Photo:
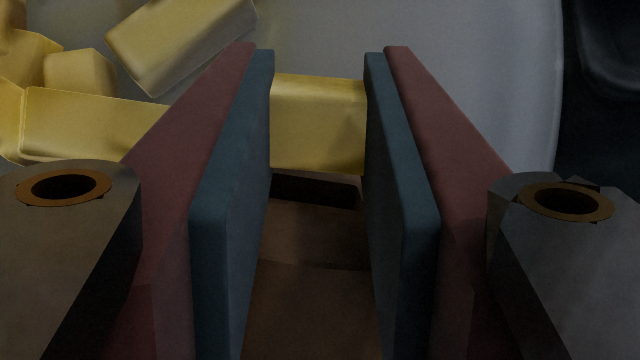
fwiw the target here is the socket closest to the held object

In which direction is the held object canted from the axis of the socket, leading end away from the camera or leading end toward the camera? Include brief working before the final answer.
If it were straight, the held object would be seen about 75° from end-on
It's seen about 69° from end-on
Its back end leans 75 - 69 = 6° toward the camera, so its leading end points away from the camera
Answer: away
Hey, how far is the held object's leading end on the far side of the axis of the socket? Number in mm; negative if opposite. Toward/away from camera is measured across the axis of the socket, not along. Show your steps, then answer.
Leading end at (309, 157), socket at (301, 189)
Gap along the axis ≈ 7.8 mm
Pushed straight in, it lands at (301, 203)
Its miss has a component of 13.9 px toward the camera
Scale that way ≈ 1.82 px/mm
Offset = 13.9 / 1.82 = 7.6 mm
Answer: -7.6
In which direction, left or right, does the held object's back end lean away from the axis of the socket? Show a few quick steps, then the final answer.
Leading end at (309, 157)
10 mm back along its center line: (313, 97)
If it were straight, that would be at (320, 96)
The difference has a component of 6.4 px left
At about 6.45 px/mm, that's 6.4 / 6.45 = 1.0 mm
Its back end leans asin(1.0 / 10) = 6° that way, so its leading end points right
Answer: left
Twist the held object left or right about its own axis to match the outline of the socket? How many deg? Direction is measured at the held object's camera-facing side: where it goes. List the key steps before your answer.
Across its leading end, its midline runs from (248, 152) to (371, 162)
Matched to the socket, that would run from (248, 154) to (370, 160)
So it's rolled about 6° left
Answer: right, 6 degrees
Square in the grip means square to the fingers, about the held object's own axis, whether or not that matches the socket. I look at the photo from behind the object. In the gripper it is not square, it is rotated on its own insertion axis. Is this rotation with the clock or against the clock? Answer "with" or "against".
with
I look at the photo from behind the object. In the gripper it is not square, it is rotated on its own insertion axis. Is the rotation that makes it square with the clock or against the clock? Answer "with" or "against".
against
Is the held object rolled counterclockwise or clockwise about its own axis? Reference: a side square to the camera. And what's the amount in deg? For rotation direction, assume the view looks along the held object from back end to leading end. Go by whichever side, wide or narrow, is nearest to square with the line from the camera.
clockwise, 4 degrees
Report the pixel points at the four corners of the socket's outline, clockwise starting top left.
(243, 168), (356, 185), (366, 212), (238, 193)
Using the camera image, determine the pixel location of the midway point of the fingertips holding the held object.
(318, 112)
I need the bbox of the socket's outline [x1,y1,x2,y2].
[238, 168, 366, 212]
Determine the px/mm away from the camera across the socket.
1.7
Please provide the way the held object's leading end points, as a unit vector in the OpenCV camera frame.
[-0.07, 0.92, 0.39]
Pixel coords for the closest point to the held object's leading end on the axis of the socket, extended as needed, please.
(309, 145)
